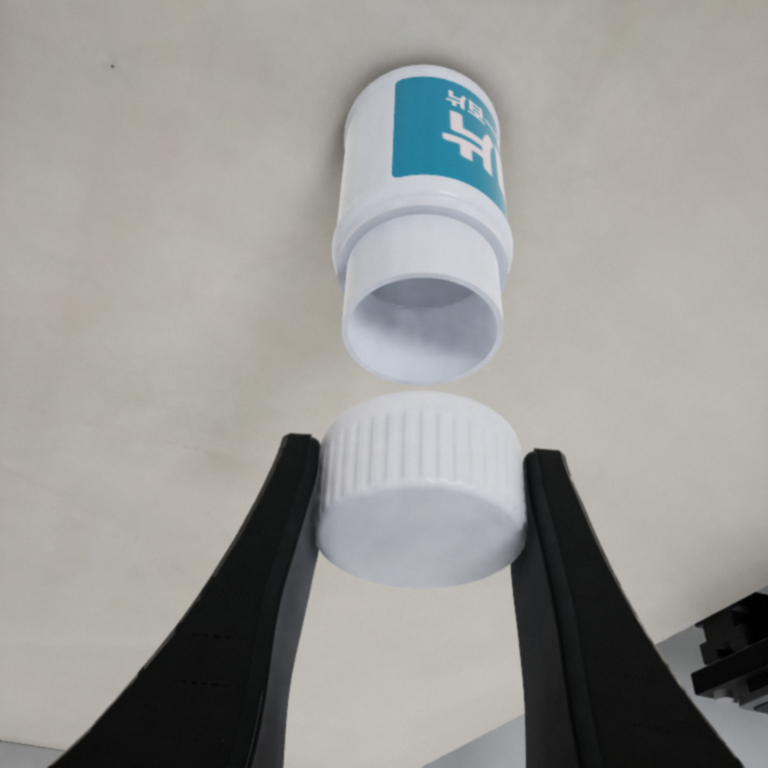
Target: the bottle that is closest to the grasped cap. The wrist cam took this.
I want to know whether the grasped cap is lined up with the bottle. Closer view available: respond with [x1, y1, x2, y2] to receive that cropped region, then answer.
[210, 240, 680, 710]
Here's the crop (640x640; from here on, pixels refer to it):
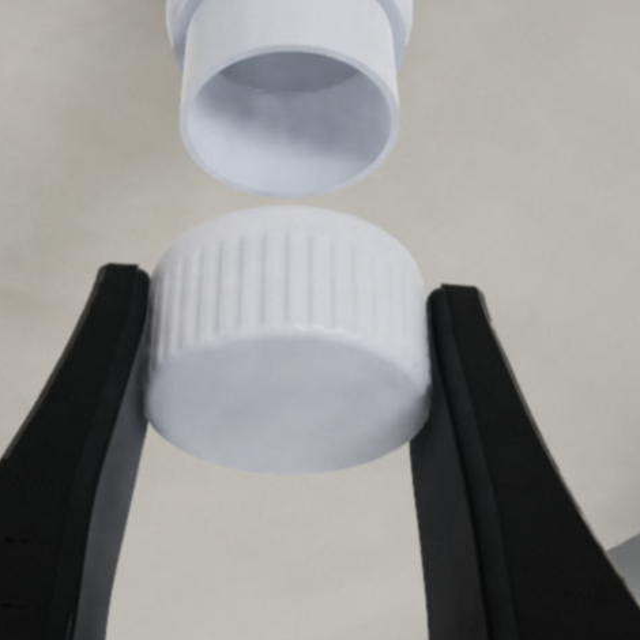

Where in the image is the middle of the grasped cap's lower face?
[285, 291]

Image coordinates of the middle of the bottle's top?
[289, 127]

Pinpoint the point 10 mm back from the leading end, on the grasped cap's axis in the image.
[285, 355]

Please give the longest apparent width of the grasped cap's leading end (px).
272

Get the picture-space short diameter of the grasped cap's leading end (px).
160

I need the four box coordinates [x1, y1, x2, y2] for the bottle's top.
[179, 44, 399, 198]

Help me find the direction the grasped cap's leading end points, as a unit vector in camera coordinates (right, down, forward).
[0.03, -0.76, 0.65]

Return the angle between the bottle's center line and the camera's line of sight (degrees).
46

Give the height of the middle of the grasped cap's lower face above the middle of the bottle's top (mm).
22.5

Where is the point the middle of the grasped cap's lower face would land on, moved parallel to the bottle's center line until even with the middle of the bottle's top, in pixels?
[285, 164]

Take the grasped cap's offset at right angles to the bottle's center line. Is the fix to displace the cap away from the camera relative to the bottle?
No

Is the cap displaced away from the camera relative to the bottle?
Yes
